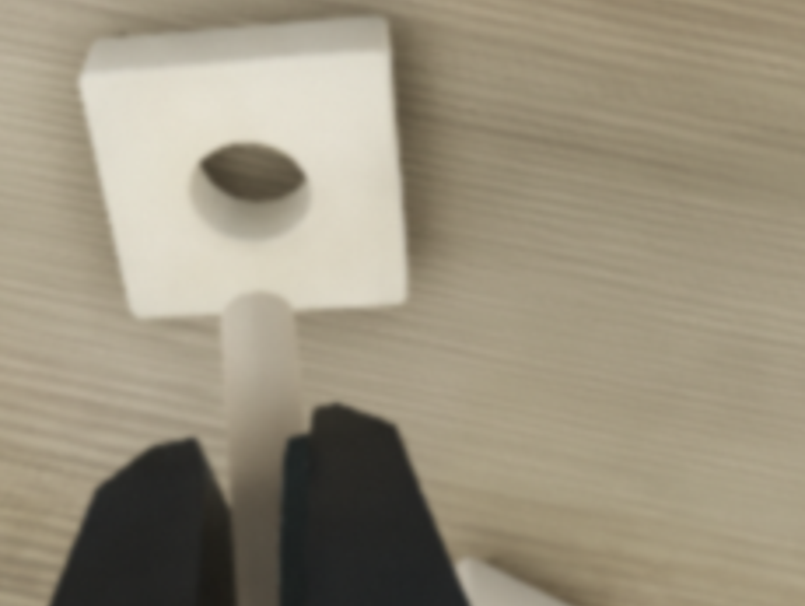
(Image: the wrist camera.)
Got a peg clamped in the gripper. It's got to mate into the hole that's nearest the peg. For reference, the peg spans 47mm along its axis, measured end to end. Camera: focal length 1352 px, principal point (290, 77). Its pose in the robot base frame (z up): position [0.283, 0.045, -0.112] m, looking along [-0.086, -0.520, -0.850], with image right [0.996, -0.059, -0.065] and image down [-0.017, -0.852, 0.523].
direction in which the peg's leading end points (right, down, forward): [-0.08, -0.66, 0.75]
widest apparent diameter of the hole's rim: 121 px
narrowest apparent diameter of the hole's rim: 97 px
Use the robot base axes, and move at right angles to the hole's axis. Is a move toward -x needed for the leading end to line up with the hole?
yes
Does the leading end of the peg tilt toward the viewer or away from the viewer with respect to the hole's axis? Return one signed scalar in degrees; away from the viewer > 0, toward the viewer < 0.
-9
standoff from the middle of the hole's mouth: 32.2 mm
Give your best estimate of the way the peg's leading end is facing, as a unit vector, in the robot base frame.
[-0.13, 0.18, -0.98]
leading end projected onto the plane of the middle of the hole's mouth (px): (276, 161)
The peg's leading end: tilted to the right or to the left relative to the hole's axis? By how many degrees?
9 degrees left
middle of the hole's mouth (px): (250, 195)
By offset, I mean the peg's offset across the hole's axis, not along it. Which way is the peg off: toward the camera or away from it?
Toward the camera, 6.6 mm.
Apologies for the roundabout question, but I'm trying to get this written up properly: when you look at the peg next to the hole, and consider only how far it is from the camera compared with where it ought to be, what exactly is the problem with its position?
It's too close to the camera
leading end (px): (257, 312)
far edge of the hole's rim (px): (243, 242)
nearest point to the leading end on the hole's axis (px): (226, 348)
